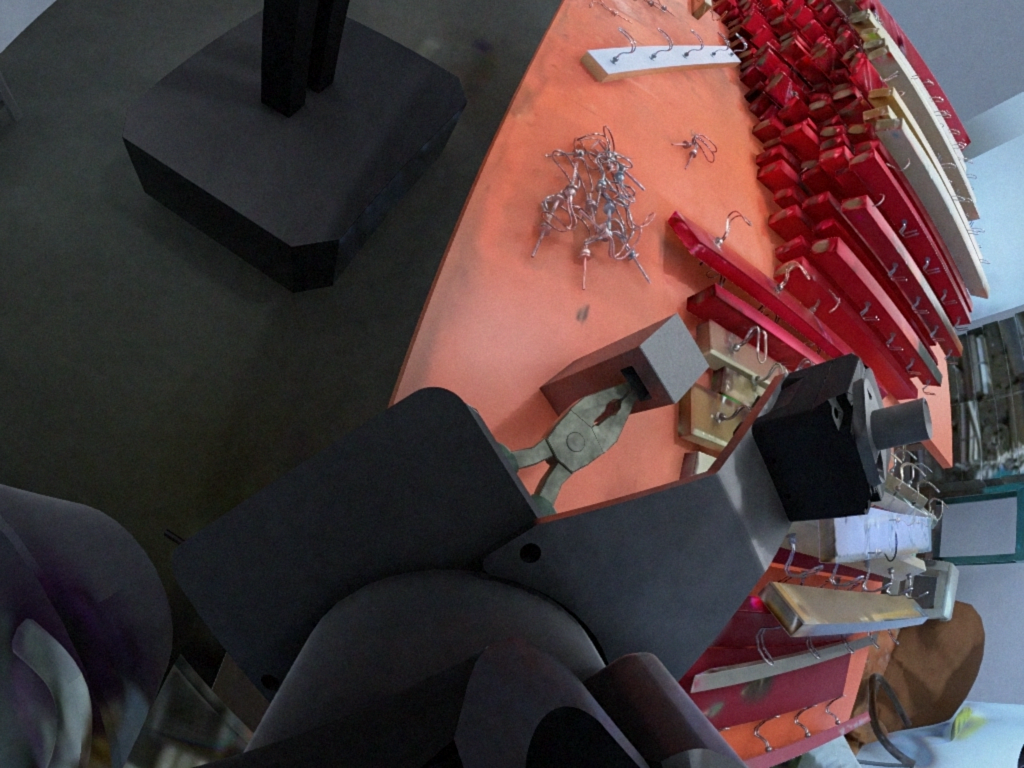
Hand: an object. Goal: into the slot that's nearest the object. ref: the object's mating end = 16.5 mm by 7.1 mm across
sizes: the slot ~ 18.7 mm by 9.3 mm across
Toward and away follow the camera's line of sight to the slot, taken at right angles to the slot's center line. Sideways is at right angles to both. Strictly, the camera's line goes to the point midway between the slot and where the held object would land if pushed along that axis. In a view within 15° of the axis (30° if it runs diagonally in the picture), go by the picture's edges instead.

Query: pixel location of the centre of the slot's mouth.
(636,384)
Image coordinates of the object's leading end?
(630,389)
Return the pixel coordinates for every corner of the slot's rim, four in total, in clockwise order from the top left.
(619,369), (631,365), (652,398), (640,402)
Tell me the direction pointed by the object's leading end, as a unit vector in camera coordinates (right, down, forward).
[0.72, -0.52, 0.45]
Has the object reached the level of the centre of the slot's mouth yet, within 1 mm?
yes
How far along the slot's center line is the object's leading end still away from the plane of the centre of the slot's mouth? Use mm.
1 mm
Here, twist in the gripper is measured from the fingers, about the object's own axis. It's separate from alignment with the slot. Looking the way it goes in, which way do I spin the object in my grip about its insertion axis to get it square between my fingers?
Clockwise
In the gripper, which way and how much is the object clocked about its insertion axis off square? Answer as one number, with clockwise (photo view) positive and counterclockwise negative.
-7°
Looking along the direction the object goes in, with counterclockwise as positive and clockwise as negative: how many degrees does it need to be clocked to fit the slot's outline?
-8°
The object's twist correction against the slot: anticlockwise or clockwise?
The twist correction is clockwise.
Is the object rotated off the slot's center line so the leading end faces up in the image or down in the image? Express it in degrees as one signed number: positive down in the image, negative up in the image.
0
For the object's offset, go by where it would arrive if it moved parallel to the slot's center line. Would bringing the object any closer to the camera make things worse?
No
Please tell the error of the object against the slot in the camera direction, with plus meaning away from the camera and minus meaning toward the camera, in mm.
+5 mm
